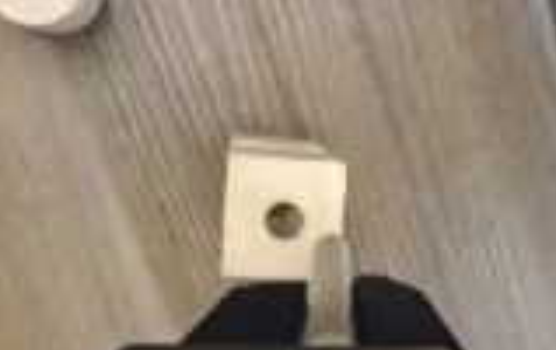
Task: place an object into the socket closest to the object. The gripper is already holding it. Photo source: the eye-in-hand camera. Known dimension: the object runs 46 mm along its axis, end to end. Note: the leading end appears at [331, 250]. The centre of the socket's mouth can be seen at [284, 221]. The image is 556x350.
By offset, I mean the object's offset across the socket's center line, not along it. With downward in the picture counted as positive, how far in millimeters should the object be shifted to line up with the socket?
-5 mm
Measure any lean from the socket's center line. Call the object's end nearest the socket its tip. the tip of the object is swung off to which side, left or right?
right
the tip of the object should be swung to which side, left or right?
left
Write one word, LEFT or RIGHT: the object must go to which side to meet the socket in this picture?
LEFT
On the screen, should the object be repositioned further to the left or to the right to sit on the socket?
It should be repositioned further to the left.
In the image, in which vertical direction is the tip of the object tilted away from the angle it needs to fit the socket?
Up
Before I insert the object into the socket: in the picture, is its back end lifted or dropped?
Dropped
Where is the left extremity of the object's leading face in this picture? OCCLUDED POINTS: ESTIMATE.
[312, 250]
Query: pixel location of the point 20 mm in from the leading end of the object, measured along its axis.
[330, 287]
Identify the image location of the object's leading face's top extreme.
[331, 233]
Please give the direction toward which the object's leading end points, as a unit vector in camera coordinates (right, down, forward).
[-0.03, -0.29, 0.96]
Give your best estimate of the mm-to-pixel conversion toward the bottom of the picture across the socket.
4.0
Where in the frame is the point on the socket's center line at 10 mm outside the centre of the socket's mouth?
[287, 230]
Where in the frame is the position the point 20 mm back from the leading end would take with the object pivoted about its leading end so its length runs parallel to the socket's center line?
[346, 274]
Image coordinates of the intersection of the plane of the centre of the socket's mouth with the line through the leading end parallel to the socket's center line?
[323, 238]
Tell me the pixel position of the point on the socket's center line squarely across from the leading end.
[288, 231]
